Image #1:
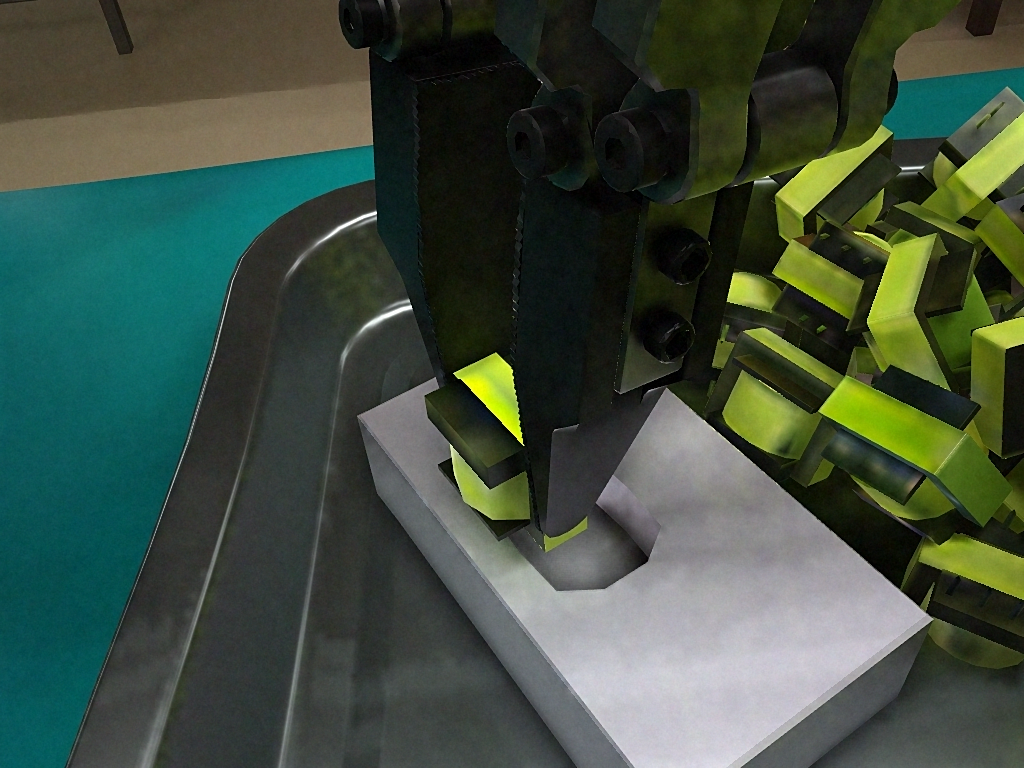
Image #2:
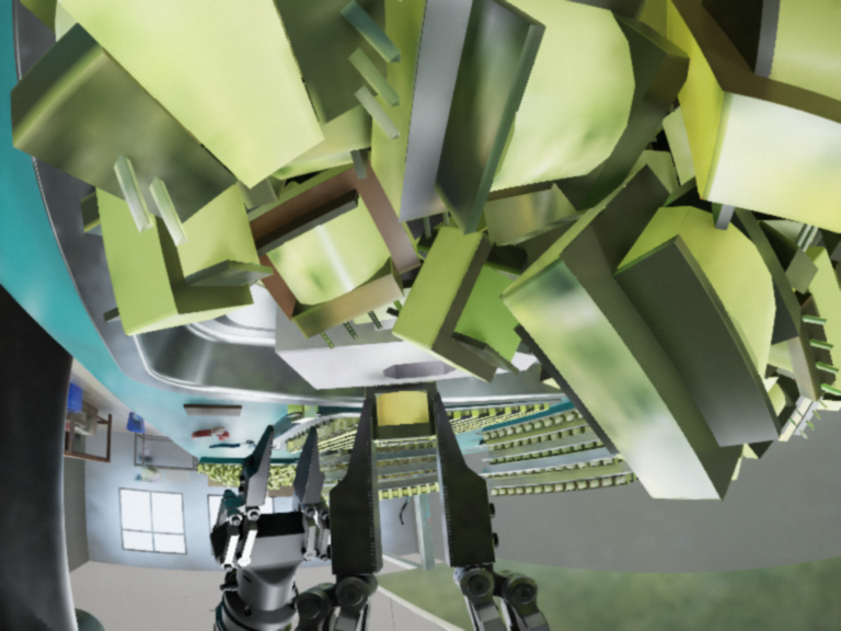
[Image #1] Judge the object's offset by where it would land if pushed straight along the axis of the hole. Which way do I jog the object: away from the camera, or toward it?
toward
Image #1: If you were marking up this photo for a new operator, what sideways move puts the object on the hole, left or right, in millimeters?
Right, 8 mm
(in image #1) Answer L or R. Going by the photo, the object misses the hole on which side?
L
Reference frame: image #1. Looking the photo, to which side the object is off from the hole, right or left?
Left
